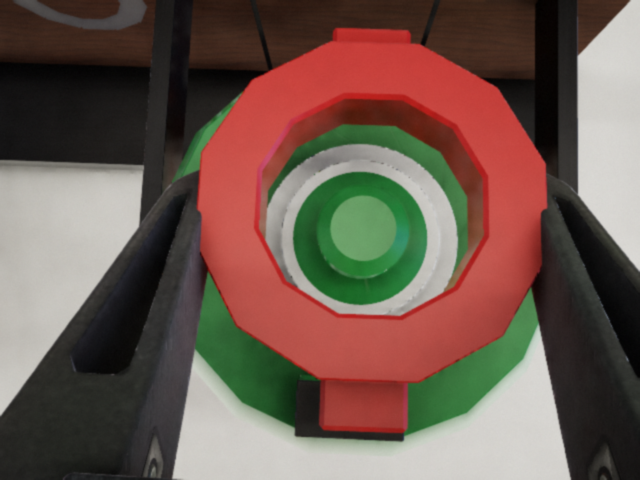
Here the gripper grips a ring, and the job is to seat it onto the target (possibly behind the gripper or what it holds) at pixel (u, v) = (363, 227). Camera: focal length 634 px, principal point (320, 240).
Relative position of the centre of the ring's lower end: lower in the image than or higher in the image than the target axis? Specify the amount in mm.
0 mm
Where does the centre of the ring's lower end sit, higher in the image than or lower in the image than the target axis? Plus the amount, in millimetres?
0 mm
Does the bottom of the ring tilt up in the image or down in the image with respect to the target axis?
down
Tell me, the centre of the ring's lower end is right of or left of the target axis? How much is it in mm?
0 mm
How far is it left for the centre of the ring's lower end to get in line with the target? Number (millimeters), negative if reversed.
0
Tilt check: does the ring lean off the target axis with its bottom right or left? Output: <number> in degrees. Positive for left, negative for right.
1
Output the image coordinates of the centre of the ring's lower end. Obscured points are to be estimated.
(366, 220)
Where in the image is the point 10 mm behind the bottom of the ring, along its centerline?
(370, 207)
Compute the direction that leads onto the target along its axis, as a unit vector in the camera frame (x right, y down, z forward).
[0.02, 0.11, 0.99]
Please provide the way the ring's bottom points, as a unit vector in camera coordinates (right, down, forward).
[0.00, 0.21, 0.98]
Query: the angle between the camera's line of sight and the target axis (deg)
8°
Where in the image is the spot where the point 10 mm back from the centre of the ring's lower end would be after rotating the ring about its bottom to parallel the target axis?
(369, 212)
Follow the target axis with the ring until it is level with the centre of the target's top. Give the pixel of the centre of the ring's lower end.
(364, 226)
